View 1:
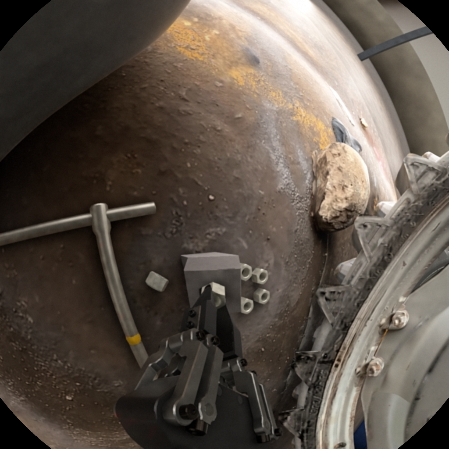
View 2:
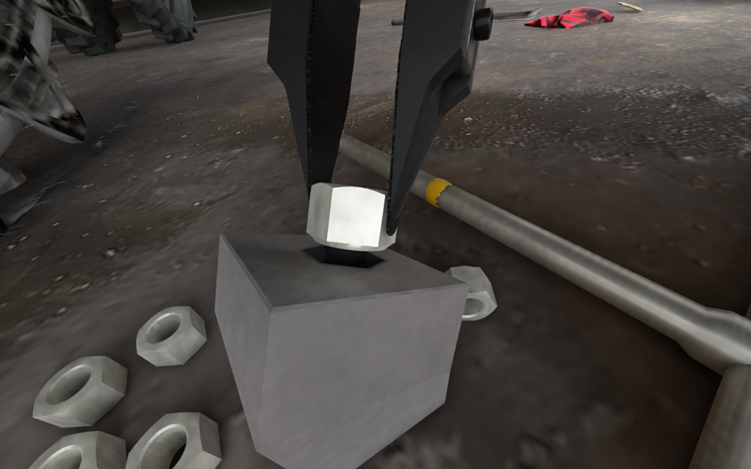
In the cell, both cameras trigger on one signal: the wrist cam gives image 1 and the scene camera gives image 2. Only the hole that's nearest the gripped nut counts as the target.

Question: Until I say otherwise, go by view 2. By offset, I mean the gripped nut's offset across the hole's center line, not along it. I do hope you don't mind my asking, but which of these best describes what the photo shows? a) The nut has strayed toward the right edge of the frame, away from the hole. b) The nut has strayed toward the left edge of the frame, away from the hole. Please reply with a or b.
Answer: a
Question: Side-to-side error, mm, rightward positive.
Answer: 1.1 mm
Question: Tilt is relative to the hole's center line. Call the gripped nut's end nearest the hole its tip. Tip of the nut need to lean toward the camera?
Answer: No
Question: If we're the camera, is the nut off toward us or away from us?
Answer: toward us
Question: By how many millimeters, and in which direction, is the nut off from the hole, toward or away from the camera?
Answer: 8.3 mm toward the camera
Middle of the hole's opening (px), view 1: [210, 293]
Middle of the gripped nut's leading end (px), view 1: [213, 290]
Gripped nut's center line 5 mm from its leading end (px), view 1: [213, 294]
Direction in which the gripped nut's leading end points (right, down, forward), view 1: [-0.01, -0.35, 0.94]
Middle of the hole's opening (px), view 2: [344, 255]
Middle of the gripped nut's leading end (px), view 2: [350, 243]
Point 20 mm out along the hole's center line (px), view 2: [355, 185]
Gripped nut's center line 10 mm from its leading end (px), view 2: [355, 204]
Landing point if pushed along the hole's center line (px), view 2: [347, 264]
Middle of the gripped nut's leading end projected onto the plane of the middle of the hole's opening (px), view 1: [214, 287]
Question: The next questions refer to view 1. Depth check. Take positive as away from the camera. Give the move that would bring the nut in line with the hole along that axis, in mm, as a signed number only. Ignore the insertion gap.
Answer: +8.0
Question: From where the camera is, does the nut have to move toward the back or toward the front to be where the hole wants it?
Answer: back
